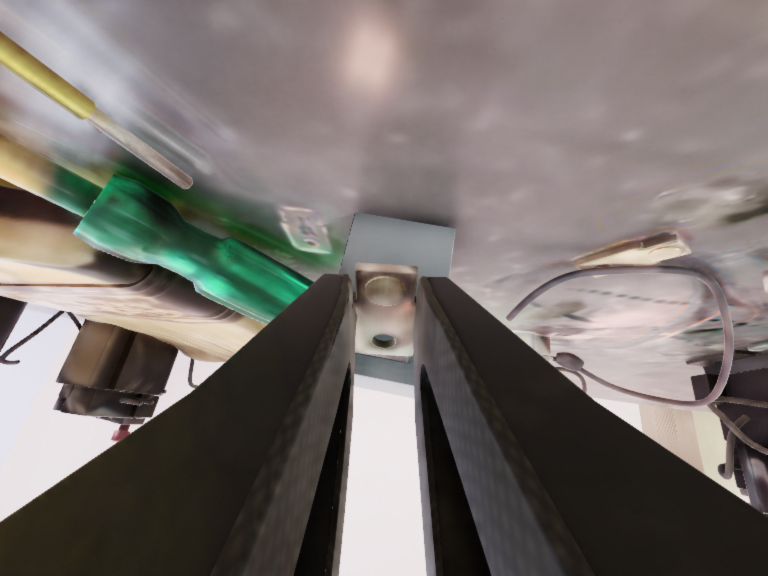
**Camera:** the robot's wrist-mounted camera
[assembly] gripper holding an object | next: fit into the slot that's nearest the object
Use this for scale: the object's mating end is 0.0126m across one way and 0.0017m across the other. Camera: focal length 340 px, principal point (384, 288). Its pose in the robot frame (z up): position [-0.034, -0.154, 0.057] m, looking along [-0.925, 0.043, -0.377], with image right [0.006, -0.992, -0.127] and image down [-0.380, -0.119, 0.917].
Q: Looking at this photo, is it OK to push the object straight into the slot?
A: No. Swing the object's tail end 19 deg down in the image, pivoting on its leading end. Twist it 7 deg clockwise, as seen from its tail end. Shift the object 2.0 mm up in the image. Then push it straight in.

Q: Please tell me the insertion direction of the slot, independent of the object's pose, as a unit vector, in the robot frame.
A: [-1.00, 0.00, 0.00]

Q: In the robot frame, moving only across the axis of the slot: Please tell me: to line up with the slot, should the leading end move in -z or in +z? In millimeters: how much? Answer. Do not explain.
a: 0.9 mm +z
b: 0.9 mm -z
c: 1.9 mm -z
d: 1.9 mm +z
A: c

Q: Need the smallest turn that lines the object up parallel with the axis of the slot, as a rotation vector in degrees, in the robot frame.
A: [0, -19, -1]

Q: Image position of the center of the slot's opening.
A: (381, 351)

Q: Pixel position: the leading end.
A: (383, 351)

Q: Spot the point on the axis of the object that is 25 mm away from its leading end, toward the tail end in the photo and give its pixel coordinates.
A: (386, 270)

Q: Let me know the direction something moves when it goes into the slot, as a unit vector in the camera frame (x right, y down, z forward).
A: [-0.01, 0.38, 0.93]

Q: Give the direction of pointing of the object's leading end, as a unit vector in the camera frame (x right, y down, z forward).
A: [-0.02, 0.67, 0.75]

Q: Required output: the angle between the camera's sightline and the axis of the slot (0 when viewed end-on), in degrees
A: 12 deg

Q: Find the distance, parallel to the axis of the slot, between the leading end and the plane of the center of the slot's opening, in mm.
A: Hard to tell when looking along the axis: roughly 2 to 13 mm. A look from the side would settle it.

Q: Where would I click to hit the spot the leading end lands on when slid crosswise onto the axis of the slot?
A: (381, 342)

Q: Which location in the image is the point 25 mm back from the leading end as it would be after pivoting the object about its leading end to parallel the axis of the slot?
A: (383, 316)

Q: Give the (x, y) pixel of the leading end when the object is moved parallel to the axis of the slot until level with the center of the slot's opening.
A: (383, 359)
